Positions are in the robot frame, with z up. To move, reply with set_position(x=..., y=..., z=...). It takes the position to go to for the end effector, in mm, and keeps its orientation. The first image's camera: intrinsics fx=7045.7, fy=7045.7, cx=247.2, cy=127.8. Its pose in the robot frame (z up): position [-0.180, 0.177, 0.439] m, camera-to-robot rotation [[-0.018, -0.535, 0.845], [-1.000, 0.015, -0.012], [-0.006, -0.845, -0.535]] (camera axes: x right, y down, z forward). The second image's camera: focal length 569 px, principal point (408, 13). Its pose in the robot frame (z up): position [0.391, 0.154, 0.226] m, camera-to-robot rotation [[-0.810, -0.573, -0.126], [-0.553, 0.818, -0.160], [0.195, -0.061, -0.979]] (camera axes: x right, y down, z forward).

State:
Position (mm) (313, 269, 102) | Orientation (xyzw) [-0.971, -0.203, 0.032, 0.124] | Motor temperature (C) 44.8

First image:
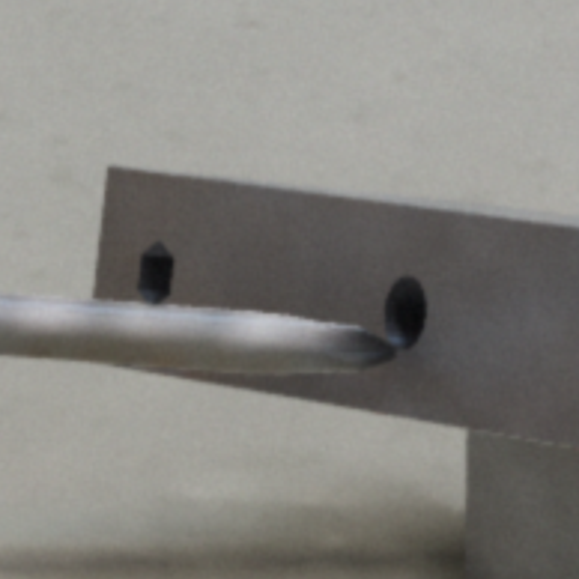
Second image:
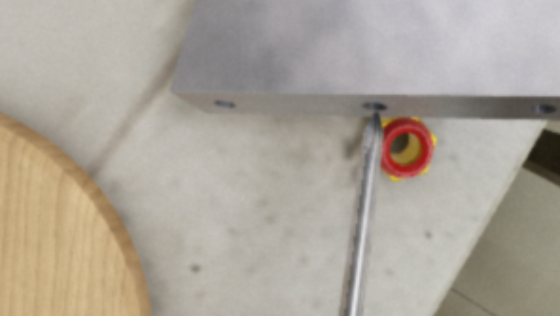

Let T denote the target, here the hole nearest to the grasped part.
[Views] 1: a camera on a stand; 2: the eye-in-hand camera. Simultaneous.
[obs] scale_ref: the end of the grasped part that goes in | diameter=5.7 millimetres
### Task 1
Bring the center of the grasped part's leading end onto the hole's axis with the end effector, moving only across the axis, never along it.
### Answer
set_position(x=315, y=268, z=105)
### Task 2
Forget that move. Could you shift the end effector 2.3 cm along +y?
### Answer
set_position(x=313, y=292, z=102)
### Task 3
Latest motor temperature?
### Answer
44.8 C
